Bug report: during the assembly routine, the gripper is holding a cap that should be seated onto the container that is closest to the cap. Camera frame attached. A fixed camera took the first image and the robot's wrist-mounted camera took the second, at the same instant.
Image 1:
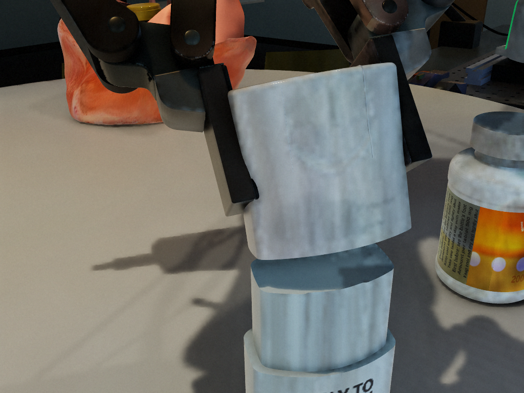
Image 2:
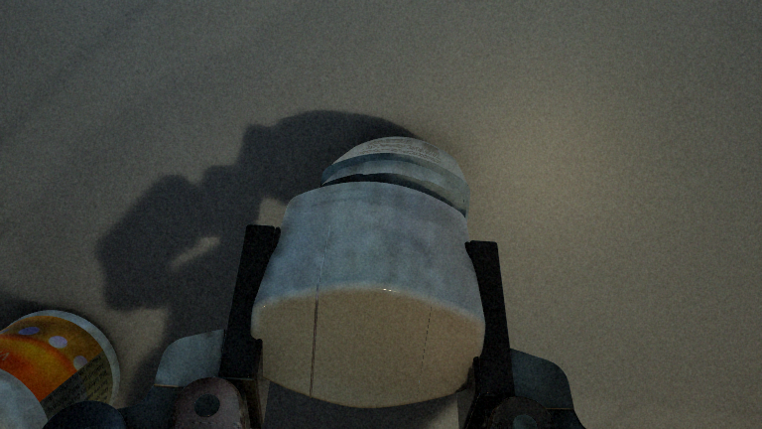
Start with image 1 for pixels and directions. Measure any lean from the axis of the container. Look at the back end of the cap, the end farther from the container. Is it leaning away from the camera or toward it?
Away
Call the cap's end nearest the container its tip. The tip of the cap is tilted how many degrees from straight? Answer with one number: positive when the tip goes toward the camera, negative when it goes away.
+13°
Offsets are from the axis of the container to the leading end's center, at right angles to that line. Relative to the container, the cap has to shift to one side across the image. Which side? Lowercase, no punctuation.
left
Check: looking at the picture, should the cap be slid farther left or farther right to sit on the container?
Farther left
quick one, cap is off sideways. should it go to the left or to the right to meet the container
to the left
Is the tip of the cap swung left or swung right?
It's swung right.
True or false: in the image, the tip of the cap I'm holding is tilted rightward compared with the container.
True
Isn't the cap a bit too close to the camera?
No
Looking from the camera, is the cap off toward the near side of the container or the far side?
Far side
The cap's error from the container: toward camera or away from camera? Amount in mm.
Away from camera, 3.7 mm.
